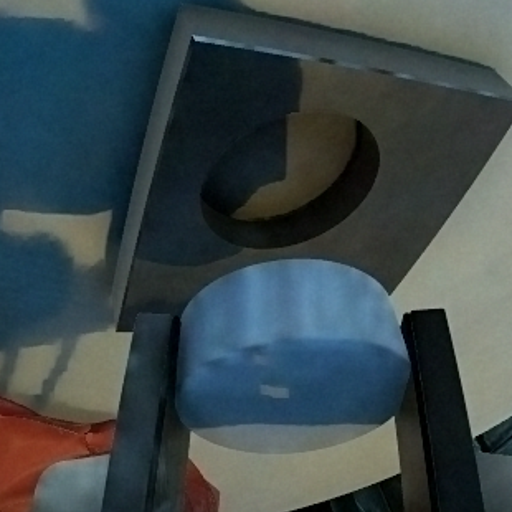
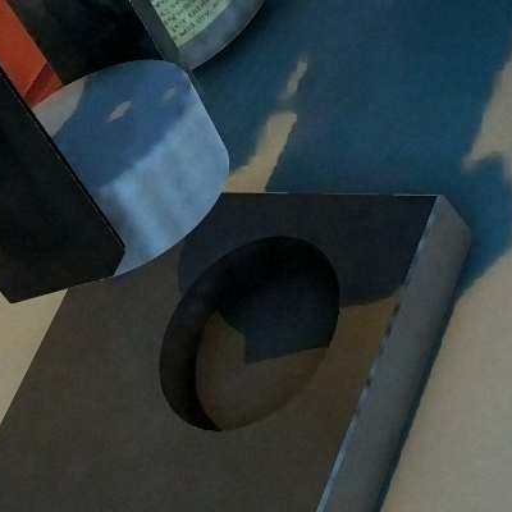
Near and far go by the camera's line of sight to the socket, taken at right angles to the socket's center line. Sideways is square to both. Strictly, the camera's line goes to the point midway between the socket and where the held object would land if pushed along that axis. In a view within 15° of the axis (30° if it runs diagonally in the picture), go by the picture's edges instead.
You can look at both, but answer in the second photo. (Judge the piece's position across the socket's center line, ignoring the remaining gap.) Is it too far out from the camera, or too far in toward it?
Too far out from the camera, 12 mm.

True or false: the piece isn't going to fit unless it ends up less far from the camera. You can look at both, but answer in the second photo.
True

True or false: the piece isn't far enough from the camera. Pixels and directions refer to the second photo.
False

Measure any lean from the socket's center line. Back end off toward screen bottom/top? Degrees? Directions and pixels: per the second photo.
Toward screen top, 15°

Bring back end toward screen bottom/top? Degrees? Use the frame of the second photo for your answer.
Toward screen bottom, 15°

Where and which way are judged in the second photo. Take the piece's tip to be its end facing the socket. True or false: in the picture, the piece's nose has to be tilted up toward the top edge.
True

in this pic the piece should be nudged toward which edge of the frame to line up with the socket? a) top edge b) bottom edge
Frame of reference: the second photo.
b

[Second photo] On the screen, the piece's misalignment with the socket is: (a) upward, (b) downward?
(a) upward
